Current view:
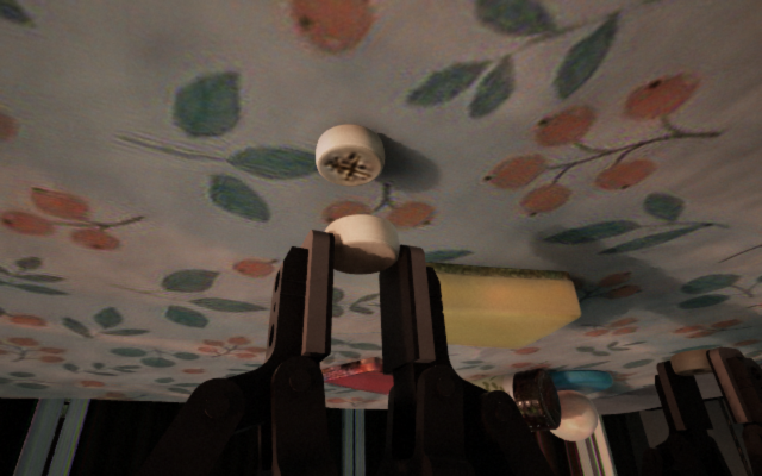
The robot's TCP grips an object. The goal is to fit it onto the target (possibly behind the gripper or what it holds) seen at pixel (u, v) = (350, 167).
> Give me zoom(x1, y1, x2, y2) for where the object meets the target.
zoom(290, 90, 480, 280)
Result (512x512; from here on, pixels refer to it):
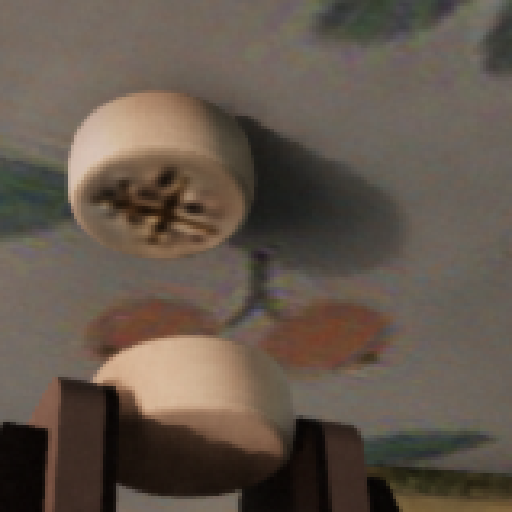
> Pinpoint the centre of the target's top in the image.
[161, 209]
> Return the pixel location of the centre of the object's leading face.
[190, 384]
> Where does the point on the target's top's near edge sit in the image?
[160, 147]
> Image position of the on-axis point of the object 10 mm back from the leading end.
[192, 457]
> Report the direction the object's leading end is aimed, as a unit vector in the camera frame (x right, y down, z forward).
[-0.05, -0.87, 0.50]
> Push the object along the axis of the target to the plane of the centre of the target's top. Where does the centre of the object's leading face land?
[188, 217]
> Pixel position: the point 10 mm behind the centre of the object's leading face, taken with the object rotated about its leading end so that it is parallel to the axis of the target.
[190, 457]
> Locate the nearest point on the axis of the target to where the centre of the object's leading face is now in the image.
[161, 377]
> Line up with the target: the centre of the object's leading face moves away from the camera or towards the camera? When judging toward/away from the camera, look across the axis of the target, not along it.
towards
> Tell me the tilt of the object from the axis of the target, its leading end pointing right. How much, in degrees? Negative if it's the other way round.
-1
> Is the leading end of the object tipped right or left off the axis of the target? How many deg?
left, 1°
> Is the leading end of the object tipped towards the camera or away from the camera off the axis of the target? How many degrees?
away, 1°
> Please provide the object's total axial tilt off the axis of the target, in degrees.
1°
